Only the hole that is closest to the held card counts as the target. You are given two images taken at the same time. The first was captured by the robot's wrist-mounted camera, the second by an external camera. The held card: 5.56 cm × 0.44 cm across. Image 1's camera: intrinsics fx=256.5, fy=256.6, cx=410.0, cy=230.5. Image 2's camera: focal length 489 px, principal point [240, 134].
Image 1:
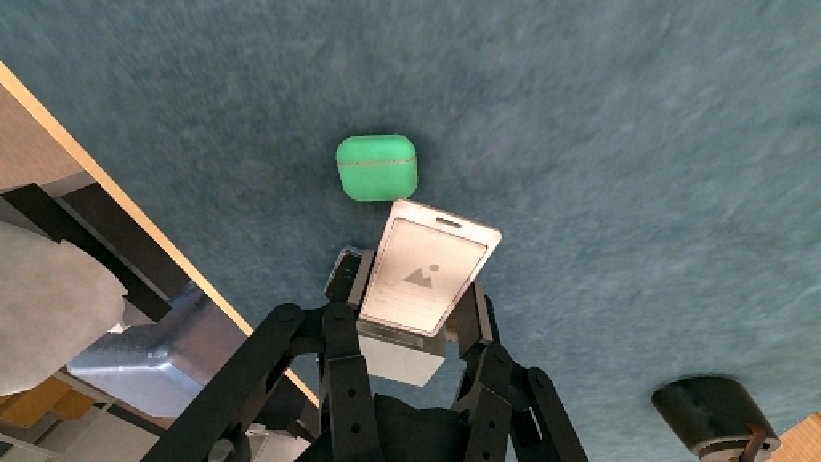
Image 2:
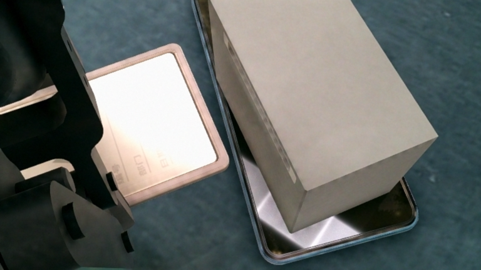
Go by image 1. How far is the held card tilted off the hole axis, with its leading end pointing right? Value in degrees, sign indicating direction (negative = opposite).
-0.2

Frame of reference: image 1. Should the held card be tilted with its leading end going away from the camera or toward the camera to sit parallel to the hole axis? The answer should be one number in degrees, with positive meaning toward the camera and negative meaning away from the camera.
-0.8

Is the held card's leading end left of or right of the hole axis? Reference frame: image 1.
Right

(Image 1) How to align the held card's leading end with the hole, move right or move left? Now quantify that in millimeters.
8 mm left
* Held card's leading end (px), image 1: [395, 325]
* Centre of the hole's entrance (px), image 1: [380, 331]
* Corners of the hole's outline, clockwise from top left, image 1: [343, 318], [417, 337], [417, 345], [340, 325]
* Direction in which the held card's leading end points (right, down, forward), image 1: [-0.31, 0.77, 0.56]
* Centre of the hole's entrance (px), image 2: [257, 103]
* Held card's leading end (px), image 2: [203, 101]
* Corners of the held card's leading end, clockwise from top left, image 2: [178, 41], [230, 161], [231, 165], [180, 48]
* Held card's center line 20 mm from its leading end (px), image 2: [152, 120]
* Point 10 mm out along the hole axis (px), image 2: [232, 112]
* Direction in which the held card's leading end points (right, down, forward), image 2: [0.92, -0.36, 0.13]
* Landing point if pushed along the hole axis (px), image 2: [249, 83]
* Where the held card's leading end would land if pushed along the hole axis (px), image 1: [388, 339]

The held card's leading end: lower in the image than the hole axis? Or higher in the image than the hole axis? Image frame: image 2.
Higher

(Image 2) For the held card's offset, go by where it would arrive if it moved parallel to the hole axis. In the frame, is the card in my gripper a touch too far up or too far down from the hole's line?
up
